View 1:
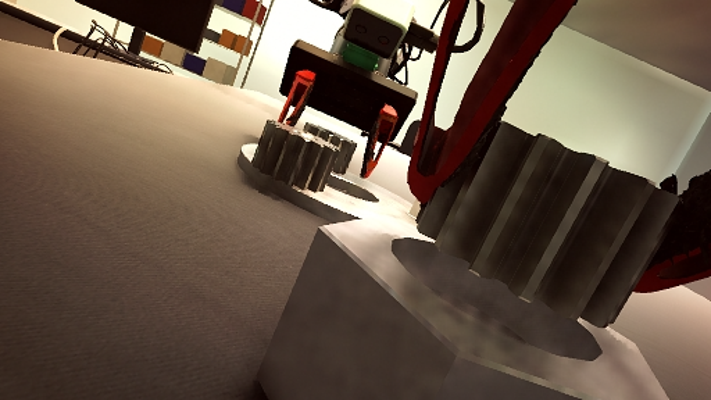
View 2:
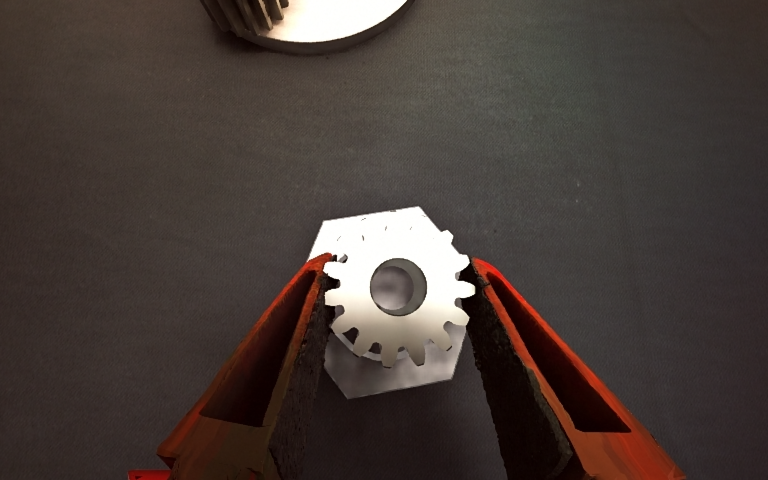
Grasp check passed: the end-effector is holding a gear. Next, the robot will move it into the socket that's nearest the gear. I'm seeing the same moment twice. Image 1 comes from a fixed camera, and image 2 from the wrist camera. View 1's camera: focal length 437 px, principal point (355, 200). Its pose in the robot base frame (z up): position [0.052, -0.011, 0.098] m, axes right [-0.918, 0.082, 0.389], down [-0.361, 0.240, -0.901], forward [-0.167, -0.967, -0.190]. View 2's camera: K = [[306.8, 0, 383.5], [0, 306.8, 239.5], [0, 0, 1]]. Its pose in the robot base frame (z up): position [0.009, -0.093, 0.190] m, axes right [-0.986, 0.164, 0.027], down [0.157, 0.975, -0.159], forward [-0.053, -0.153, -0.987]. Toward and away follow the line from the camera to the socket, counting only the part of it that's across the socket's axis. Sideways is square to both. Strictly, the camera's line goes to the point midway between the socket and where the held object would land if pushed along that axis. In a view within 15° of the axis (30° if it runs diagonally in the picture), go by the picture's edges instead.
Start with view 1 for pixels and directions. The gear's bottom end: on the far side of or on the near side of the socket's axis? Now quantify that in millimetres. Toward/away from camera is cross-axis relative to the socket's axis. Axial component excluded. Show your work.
Leading end at (506, 267), socket at (489, 288)
Gap along the axis ≈ 4.7 mm
Pushed straight in, it lands at (496, 286)
Its miss has a component of 4.7 px to the far side
Scale that way ≈ 1.12 px/mm
Offset = 4.7 / 1.12 = 4.2 mm
=> far side, 4.2 mm

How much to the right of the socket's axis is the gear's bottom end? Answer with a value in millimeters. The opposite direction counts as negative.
+0.9
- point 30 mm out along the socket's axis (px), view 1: (560, 152)
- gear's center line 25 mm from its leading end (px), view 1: (564, 157)
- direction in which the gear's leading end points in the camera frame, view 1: [-0.40, 0.90, 0.18]
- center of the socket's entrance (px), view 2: (385, 297)
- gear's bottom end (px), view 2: (392, 287)
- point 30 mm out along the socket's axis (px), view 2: (388, 300)
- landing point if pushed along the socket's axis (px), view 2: (391, 287)

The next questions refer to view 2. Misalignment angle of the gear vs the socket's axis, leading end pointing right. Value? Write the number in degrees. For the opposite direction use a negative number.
-1
